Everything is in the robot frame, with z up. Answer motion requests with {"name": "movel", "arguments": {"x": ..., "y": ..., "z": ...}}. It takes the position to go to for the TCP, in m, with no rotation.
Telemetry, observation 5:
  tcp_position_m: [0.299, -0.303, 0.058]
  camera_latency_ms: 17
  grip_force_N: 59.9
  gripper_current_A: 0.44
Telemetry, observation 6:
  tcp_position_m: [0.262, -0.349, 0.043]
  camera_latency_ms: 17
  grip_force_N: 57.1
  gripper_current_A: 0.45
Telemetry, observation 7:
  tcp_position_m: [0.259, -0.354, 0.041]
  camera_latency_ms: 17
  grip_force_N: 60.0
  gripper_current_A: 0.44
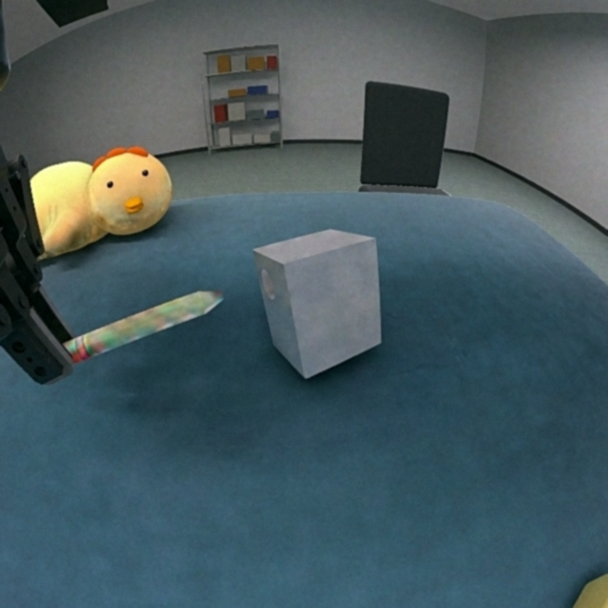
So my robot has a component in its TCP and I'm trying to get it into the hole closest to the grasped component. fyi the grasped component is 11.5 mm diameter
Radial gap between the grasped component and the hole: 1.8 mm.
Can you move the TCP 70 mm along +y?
{"name": "movel", "arguments": {"x": 0.259, "y": -0.284, "z": 0.041}}
